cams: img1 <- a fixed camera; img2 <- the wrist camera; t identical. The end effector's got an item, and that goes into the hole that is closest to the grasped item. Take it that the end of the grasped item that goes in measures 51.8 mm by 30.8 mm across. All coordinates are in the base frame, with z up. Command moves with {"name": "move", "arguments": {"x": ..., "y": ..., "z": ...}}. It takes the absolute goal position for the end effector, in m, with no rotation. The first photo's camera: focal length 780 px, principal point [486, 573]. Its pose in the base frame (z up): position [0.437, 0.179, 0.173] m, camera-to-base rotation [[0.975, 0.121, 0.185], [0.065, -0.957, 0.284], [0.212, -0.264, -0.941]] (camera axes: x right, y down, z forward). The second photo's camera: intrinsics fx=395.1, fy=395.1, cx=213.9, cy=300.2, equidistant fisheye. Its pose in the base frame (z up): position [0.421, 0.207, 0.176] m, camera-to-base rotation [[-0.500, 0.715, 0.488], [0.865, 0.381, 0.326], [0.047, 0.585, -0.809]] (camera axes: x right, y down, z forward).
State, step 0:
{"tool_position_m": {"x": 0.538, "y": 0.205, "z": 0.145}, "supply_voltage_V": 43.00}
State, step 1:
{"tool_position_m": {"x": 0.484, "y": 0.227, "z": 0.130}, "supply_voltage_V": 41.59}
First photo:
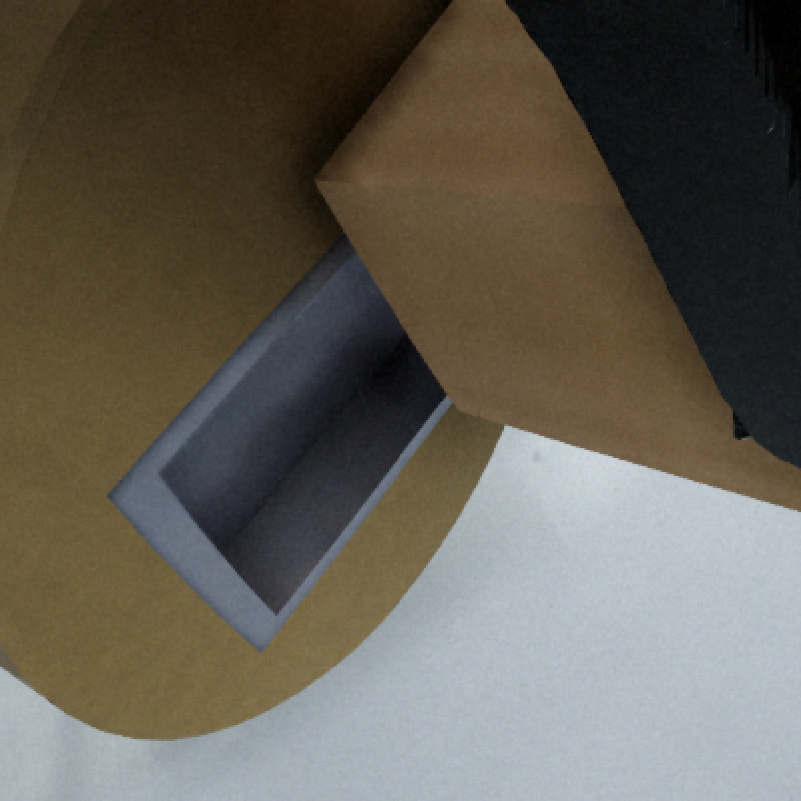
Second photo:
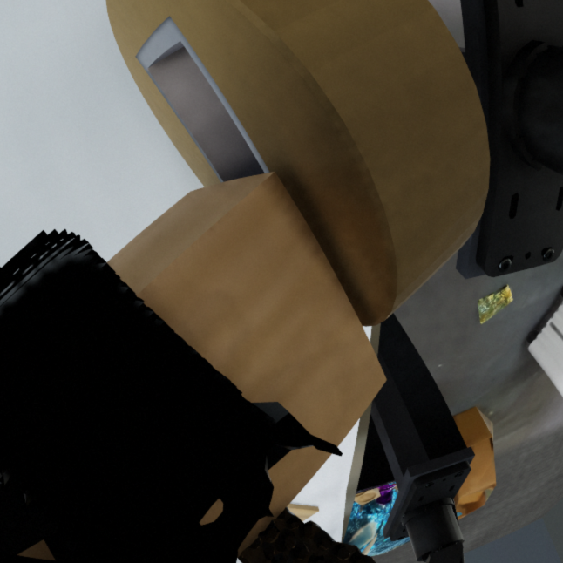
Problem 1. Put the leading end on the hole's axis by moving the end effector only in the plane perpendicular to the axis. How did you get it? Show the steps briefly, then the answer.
Now at {"x": 0.484, "y": 0.227, "z": 0.130}
Move by {"x": -0.007, "y": -0.025, "z": -0.015}
x: 0.484 - 0.007 = 0.477
y: 0.227 - 0.025 = 0.202
z: 0.130 - 0.015 = 0.115
Answer: {"name": "move", "arguments": {"x": 0.477, "y": 0.202, "z": 0.115}}
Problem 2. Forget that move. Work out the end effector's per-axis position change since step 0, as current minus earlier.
{"x": -0.054, "y": 0.022, "z": -0.015}
